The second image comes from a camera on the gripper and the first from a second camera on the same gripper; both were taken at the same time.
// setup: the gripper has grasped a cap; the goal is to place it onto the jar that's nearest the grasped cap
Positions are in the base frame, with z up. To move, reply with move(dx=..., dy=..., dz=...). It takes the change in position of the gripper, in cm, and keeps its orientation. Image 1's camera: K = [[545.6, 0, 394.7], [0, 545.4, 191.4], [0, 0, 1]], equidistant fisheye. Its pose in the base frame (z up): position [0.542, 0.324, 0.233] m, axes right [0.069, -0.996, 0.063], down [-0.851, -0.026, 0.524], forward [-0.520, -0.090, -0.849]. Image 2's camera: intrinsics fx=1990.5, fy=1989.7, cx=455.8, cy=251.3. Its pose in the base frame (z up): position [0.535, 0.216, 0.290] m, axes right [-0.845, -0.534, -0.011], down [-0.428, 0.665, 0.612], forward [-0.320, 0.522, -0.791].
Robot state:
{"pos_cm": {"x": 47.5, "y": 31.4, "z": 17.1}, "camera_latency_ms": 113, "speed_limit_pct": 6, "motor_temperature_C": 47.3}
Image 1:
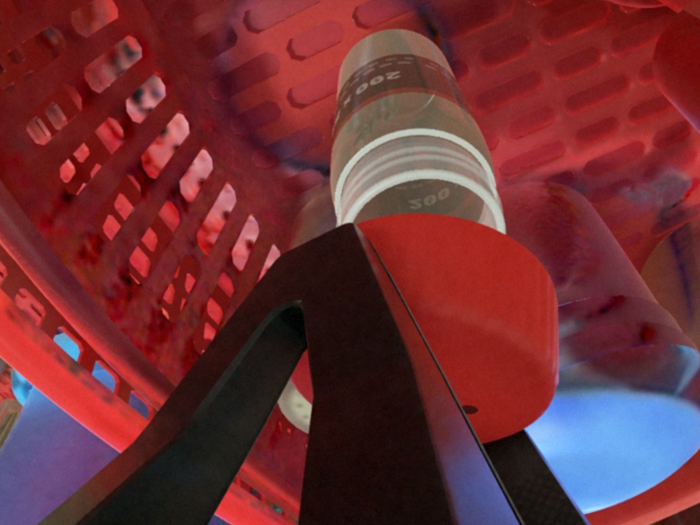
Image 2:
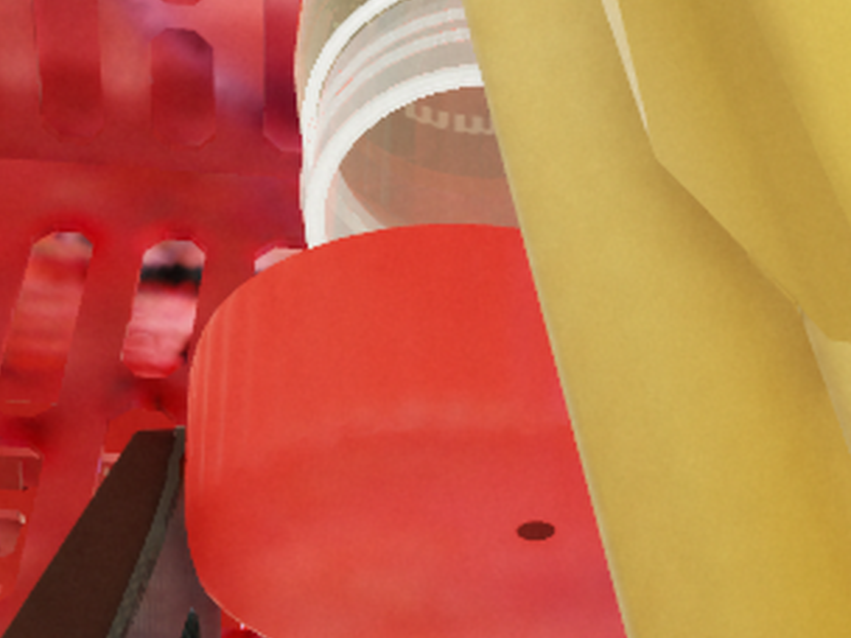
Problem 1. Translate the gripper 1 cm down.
move(dx=0.0, dy=0.0, dz=-1.0)

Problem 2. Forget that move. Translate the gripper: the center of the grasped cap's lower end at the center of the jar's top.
move(dx=-0.3, dy=-0.2, dz=-2.2)
